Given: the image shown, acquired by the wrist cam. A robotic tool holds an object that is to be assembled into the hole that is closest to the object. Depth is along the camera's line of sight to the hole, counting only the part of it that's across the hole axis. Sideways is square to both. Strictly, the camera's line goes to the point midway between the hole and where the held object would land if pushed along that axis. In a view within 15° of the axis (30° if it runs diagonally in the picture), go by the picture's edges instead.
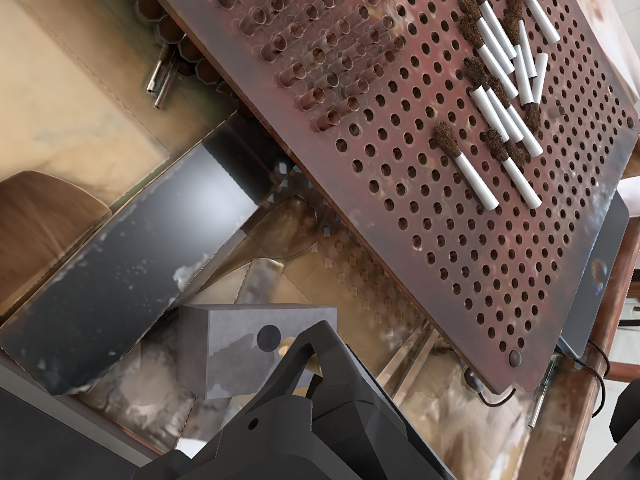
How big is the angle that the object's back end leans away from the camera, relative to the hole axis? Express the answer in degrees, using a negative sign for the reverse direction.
0.4
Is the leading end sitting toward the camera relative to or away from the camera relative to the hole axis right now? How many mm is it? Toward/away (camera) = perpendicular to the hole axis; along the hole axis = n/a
3.8 mm away
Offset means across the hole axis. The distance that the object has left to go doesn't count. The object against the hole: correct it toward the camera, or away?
toward the camera
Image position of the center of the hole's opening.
[269, 338]
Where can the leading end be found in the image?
[288, 349]
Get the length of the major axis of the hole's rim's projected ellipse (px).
28
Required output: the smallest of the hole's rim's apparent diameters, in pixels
24
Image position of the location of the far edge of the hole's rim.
[280, 341]
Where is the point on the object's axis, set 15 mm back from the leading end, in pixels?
[306, 354]
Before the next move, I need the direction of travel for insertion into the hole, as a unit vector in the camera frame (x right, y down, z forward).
[-0.56, 0.07, 0.83]
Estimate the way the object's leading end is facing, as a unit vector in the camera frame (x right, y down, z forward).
[-0.56, 0.05, 0.83]
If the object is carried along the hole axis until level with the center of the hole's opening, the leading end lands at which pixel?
[274, 345]
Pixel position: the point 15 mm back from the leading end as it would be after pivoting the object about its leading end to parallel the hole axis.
[306, 354]
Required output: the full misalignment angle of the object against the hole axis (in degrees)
0.9
